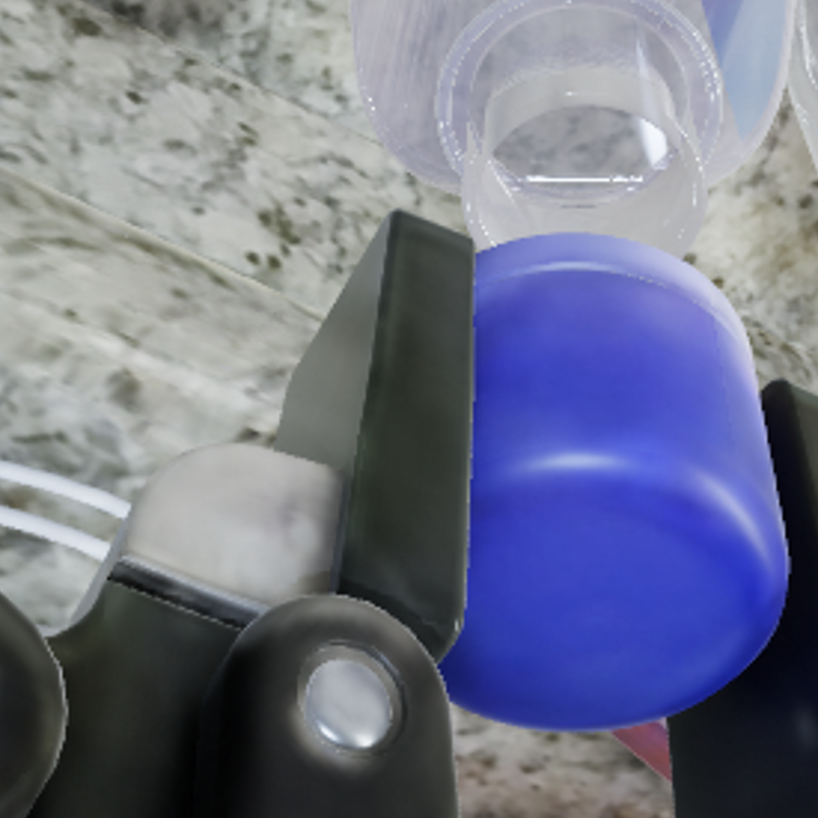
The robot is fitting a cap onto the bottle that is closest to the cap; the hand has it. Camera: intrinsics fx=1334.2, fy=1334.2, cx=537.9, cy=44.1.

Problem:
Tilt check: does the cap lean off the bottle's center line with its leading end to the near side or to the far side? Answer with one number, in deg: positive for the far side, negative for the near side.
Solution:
-4
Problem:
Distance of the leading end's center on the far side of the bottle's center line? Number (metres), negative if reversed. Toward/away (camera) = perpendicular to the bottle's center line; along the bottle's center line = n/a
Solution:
0.001
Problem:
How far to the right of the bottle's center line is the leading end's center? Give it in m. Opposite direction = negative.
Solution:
-0.002
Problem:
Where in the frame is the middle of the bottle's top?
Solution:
(584, 198)
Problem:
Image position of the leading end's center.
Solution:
(569, 377)
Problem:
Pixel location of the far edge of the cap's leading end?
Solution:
(576, 505)
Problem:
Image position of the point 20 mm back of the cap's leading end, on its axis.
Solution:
(576, 575)
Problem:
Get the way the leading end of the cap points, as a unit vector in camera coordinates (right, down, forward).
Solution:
[-0.01, -0.48, 0.88]
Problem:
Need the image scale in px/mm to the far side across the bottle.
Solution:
8.4
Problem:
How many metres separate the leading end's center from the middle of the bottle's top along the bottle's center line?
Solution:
0.027 m
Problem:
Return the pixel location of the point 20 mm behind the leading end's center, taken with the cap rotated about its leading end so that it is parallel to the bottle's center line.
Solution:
(575, 561)
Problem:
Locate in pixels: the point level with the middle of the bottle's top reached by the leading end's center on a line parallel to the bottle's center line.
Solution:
(563, 204)
